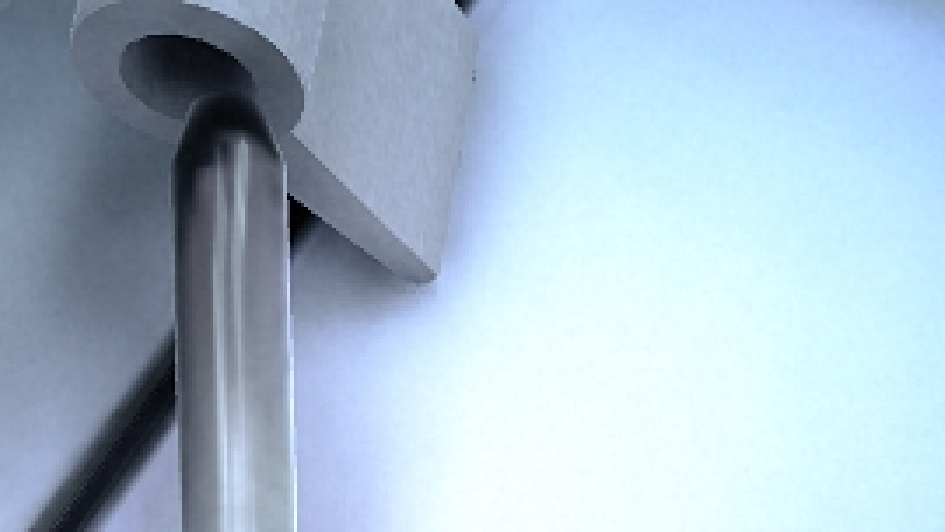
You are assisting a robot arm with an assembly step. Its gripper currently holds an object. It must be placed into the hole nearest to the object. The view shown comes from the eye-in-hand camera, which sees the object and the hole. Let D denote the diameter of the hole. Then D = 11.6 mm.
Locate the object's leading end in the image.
(225, 107)

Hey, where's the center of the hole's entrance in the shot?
(188, 82)

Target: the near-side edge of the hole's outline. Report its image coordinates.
(196, 37)

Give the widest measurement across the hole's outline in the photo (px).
146

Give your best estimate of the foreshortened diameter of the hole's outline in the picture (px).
83

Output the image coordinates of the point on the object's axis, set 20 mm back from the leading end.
(234, 352)

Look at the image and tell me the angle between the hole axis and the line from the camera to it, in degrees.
58

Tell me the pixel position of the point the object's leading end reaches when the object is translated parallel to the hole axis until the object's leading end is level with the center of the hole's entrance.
(229, 90)

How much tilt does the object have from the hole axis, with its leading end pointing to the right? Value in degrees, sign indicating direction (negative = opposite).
-14

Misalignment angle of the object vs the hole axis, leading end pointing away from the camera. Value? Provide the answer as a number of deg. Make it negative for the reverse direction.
-7

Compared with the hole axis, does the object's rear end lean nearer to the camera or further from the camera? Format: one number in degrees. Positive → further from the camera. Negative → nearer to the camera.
7

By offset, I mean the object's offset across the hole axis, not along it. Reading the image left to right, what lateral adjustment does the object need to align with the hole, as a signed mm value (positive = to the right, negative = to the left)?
-3.4 mm
